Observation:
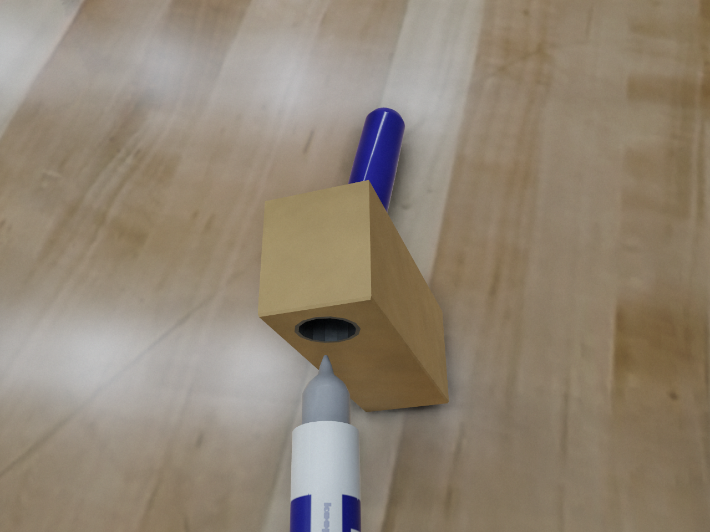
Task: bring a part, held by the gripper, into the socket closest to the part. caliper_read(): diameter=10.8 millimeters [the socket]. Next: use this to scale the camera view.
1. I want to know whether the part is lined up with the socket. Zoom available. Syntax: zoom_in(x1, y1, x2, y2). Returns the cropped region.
zoom_in(190, 240, 480, 530)
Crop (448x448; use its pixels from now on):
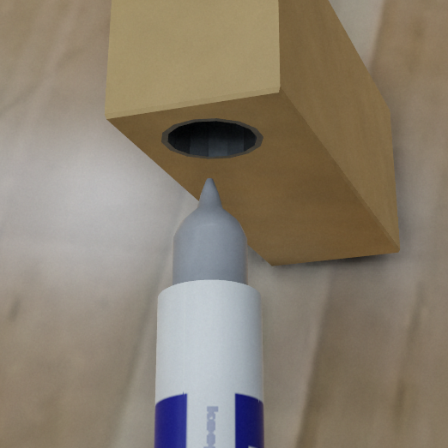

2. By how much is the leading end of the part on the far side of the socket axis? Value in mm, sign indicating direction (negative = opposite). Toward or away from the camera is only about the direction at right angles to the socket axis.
3.4

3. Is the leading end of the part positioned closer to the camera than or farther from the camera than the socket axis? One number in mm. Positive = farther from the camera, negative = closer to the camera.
3.4

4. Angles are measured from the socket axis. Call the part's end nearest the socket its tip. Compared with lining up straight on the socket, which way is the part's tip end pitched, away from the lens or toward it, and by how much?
Away from the lens, 5°

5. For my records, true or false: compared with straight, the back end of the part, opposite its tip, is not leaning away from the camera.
True

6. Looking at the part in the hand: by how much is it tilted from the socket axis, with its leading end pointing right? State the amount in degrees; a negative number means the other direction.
-1

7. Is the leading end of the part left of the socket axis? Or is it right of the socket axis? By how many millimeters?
0.2 mm left
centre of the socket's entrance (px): (212, 139)
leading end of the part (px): (209, 179)
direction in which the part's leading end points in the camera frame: [-0.02, -0.84, 0.55]
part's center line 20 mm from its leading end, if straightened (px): (207, 347)
